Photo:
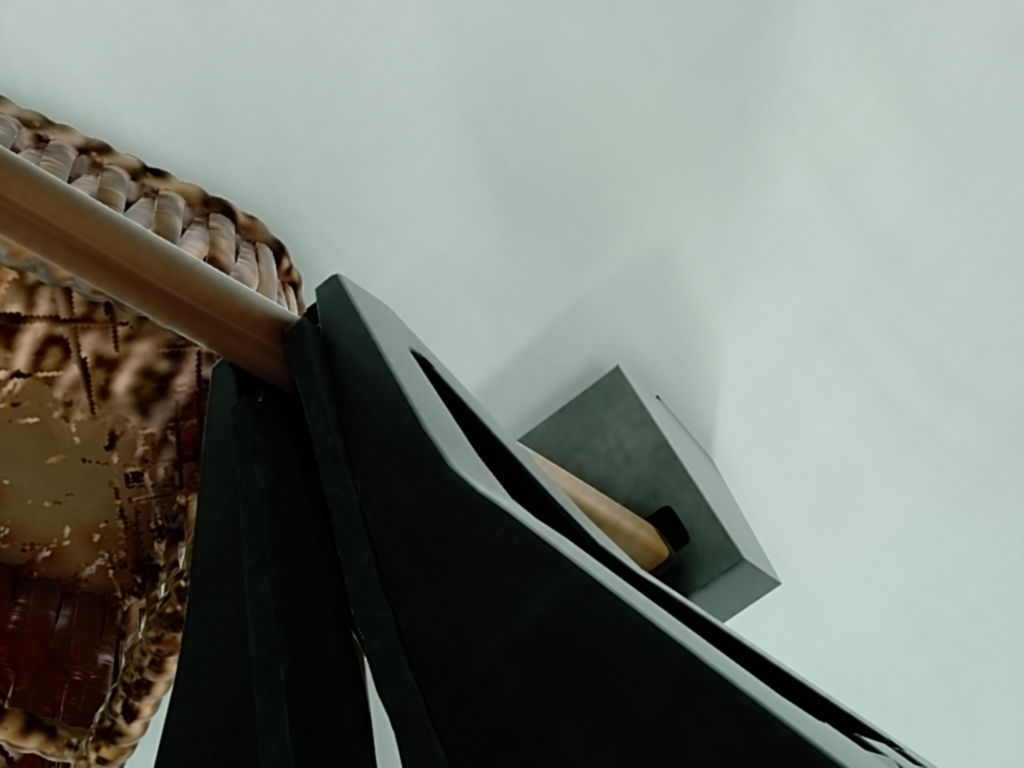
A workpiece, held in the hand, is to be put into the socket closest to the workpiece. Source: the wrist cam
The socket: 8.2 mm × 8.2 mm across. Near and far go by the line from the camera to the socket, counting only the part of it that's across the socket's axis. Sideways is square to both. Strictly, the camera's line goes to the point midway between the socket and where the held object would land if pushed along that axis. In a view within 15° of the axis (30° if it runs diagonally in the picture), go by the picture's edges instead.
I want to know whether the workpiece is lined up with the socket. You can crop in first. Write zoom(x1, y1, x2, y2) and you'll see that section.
zoom(560, 460, 760, 660)
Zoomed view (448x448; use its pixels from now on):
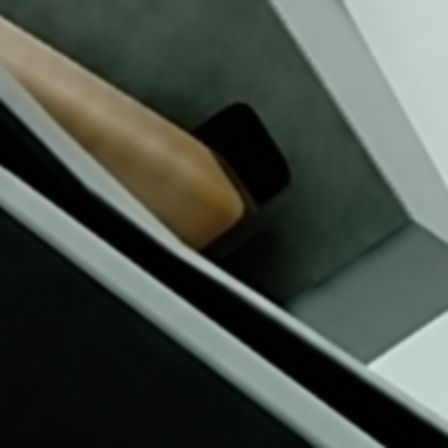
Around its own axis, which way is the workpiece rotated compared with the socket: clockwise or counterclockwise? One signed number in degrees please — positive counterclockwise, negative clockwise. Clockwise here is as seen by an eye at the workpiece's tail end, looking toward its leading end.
+2
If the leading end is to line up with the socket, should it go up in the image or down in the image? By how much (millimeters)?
up, 4.1 mm
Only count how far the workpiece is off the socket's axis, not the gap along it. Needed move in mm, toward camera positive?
-2.1 mm
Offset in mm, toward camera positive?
2.1 mm
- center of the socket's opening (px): [227, 166]
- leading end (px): [207, 215]
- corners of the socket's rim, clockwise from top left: [160, 153], [243, 94], [297, 178], [211, 238]
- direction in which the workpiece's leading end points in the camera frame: [0.43, 0.31, 0.85]
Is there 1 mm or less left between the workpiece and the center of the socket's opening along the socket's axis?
no
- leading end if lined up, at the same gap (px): [212, 156]
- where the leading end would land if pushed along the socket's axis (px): [222, 223]
